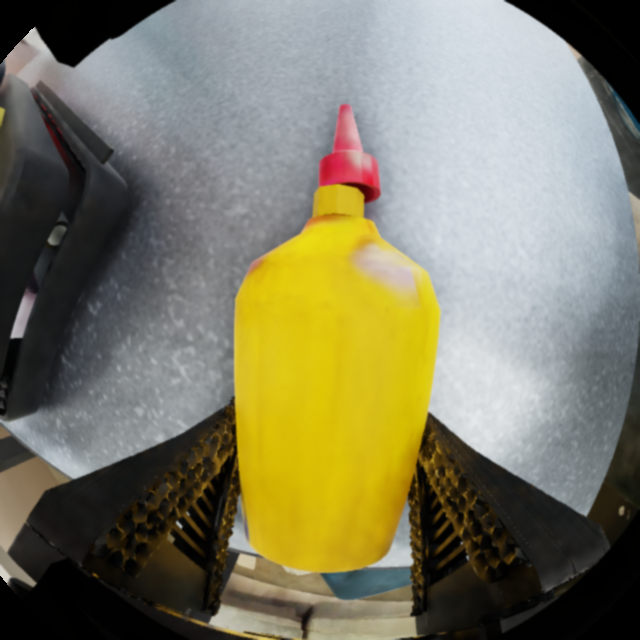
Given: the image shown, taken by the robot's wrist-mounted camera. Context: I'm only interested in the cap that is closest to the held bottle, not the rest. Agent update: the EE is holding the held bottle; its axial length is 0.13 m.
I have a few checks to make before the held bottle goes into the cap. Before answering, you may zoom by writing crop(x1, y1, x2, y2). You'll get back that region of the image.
crop(220, 90, 470, 340)
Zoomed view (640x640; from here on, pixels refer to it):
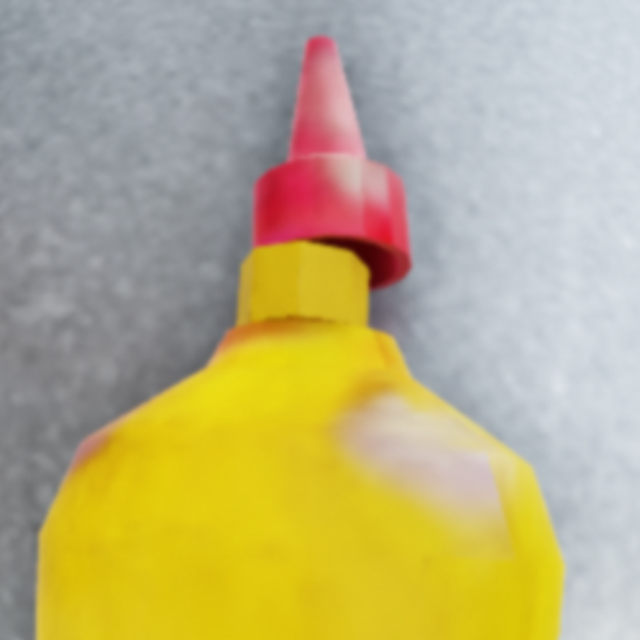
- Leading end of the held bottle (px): (305, 266)
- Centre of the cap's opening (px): (332, 266)
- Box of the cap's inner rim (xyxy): [265, 237, 398, 291]
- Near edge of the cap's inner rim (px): (333, 237)
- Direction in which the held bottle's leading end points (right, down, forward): [0.07, -1.00, -0.05]
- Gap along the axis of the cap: 1.4 mm
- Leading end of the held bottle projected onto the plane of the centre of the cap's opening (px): (304, 256)

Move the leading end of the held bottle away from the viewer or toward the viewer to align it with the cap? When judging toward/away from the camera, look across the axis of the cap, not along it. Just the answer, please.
Away

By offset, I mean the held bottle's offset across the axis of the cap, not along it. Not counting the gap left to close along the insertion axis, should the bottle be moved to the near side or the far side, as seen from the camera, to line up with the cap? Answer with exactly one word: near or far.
far

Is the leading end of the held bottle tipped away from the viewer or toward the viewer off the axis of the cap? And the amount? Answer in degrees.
Toward, 1°

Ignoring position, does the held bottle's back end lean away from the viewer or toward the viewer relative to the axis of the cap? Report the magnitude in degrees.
Away, 1°
